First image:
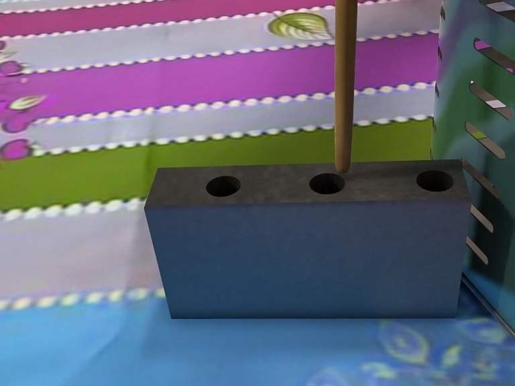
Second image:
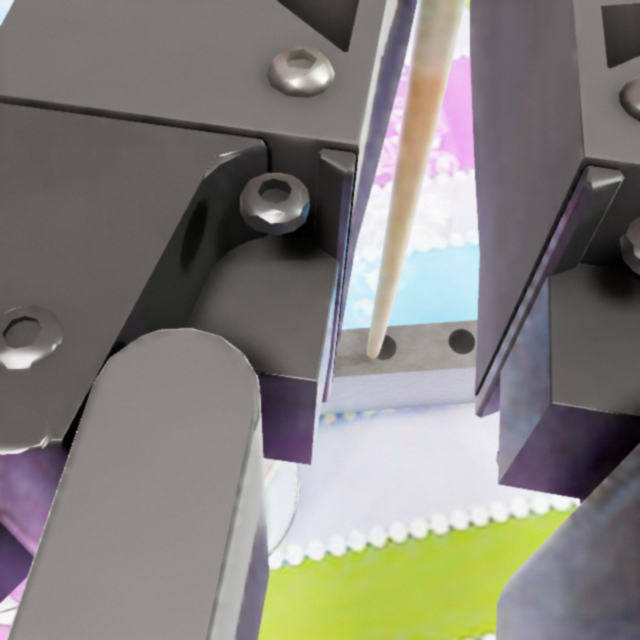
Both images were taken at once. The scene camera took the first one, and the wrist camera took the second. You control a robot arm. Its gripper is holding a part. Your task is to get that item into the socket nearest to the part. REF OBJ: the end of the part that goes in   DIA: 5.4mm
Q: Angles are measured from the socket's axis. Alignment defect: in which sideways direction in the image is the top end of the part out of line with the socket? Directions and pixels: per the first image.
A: Right

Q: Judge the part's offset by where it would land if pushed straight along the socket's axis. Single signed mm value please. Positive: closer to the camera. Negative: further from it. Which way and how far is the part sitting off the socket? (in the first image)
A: -3

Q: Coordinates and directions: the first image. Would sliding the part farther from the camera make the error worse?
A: Yes

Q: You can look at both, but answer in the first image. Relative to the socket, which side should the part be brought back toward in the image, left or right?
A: Left

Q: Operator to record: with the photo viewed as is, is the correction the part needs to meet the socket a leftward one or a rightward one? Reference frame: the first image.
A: Leftward

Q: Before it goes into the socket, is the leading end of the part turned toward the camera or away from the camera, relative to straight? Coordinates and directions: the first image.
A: toward

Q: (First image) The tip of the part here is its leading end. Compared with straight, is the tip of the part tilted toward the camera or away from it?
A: The tip is tilted 6° toward the camera.
